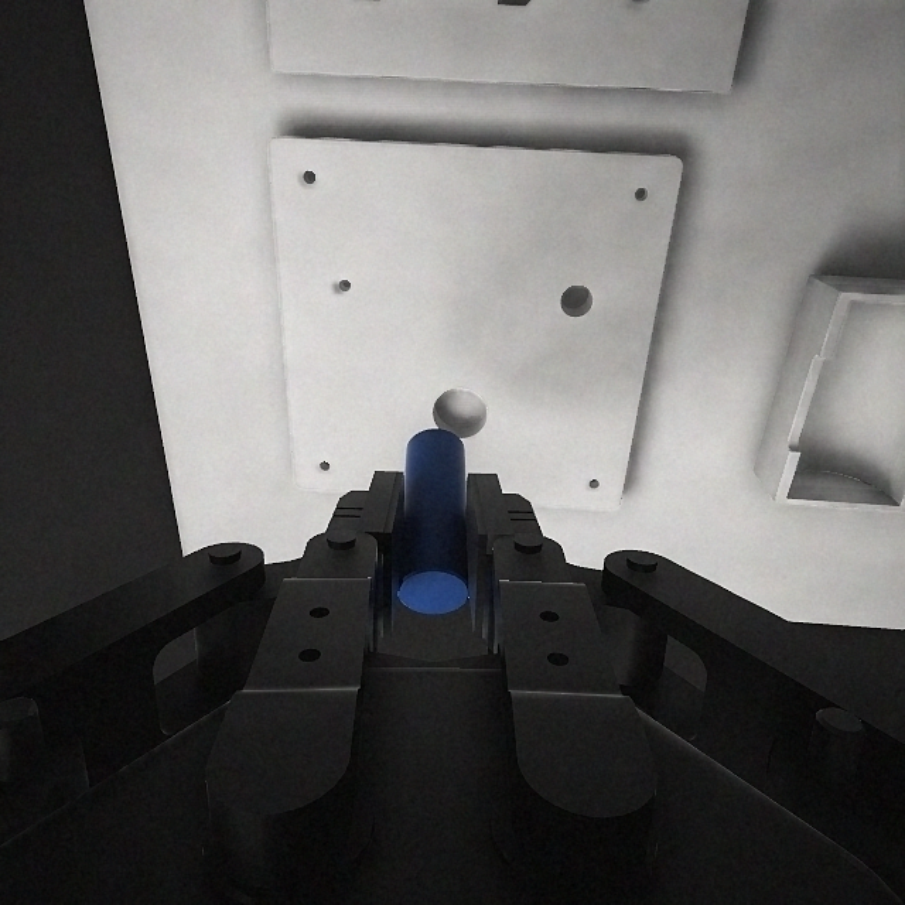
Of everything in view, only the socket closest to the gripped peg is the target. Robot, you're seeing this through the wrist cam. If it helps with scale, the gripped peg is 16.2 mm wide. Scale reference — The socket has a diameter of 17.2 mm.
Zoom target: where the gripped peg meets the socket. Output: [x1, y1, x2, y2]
[250, 330, 570, 650]
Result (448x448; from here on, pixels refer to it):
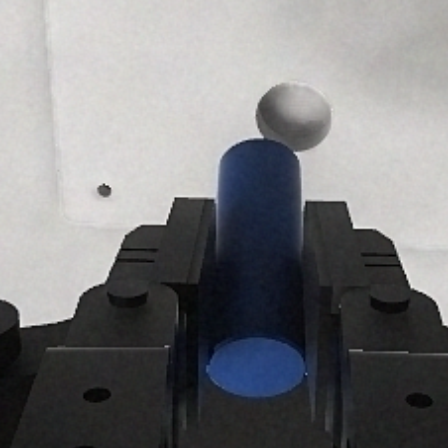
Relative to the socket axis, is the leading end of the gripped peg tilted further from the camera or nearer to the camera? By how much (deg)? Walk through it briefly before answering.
If it were straight, the gripped peg would be seen about 28° from end-on
It's seen about 40° from end-on
Its rear end leans 40 - 28 = 12° further from the camera, so its leading end points nearer to the camera
Answer: 12° nearer
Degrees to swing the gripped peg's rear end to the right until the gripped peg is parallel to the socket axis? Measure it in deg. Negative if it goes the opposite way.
-6
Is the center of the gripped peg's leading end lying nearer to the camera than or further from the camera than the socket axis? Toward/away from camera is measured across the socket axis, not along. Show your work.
Leading end at (259, 168), socket at (294, 117)
Gap along the axis ≈ 29.5 mm
Pushed straight in, it lands at (270, 109)
Its miss has a component of 4.4 px nearer to the camera
Scale that way ≈ 4.02 px/mm
Offset = 4.4 / 4.02 = 1.1 mm
Answer: nearer
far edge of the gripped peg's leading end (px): (254, 198)
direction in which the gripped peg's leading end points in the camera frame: [-0.01, -0.65, 0.76]
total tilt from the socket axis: 14°
